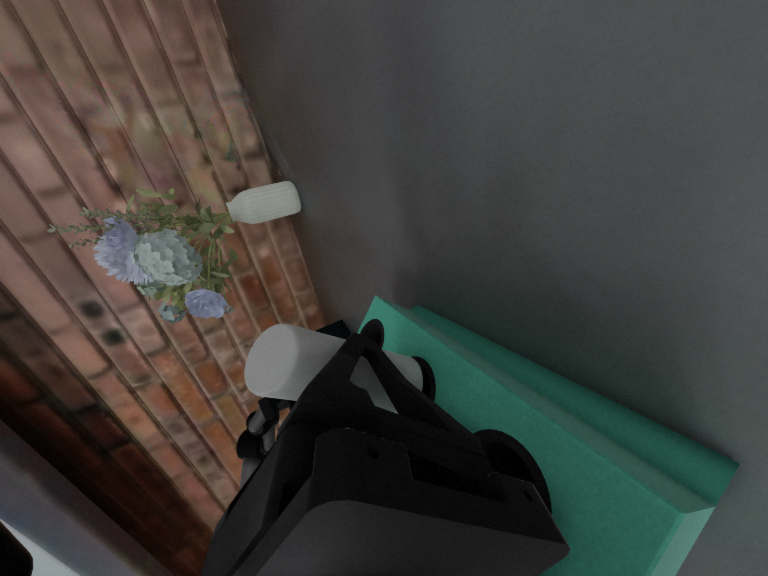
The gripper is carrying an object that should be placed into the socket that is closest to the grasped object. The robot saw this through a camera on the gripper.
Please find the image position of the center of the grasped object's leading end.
(404, 384)

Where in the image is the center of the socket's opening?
(410, 390)

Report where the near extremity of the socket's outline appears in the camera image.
(430, 395)

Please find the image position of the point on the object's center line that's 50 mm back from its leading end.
(333, 370)

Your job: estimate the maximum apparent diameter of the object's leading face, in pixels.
58 px

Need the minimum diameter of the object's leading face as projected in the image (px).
35 px

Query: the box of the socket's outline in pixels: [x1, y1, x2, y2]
[392, 362, 430, 421]

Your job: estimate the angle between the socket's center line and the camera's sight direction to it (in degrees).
49 degrees

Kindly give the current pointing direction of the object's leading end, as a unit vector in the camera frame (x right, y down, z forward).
[0.80, 0.33, 0.51]

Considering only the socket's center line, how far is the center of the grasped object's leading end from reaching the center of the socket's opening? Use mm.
5.0 mm

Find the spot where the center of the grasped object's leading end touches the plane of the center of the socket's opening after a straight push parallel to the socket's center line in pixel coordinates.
(410, 385)

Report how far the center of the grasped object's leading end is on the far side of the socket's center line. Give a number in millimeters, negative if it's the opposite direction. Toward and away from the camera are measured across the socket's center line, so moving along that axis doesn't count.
+0.4

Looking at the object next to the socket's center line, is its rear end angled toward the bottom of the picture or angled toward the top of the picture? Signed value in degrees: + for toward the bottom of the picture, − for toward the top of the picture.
+1
